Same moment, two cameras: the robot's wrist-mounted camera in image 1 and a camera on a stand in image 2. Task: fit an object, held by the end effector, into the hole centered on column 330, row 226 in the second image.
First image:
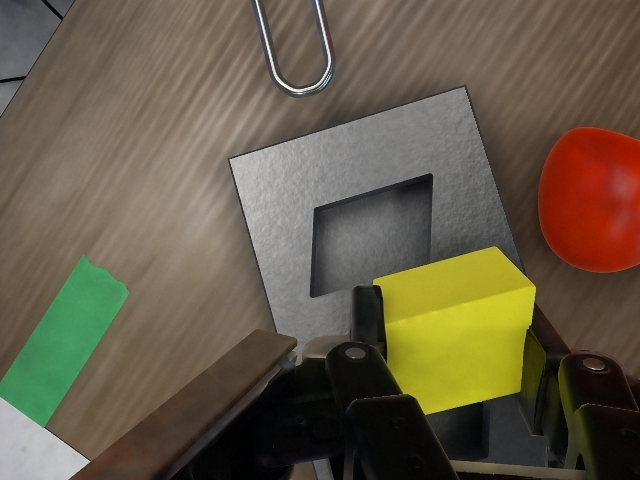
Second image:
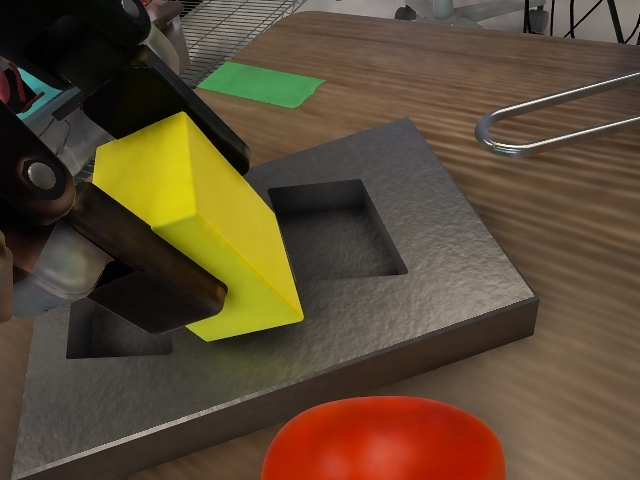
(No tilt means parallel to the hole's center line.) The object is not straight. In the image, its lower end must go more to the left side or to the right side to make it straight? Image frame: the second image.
left
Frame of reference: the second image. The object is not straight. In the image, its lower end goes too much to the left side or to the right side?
right
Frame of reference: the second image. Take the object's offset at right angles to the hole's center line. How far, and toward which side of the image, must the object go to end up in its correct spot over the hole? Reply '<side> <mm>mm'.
right 26.9mm
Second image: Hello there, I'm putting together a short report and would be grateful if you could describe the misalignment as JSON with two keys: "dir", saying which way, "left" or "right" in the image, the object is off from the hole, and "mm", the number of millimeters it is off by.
{"dir": "left", "mm": 26.9}
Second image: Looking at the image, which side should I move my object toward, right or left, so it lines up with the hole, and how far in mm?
Right, 26.9 mm
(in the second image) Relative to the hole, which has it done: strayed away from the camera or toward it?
toward
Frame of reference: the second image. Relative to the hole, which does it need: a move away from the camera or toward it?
away
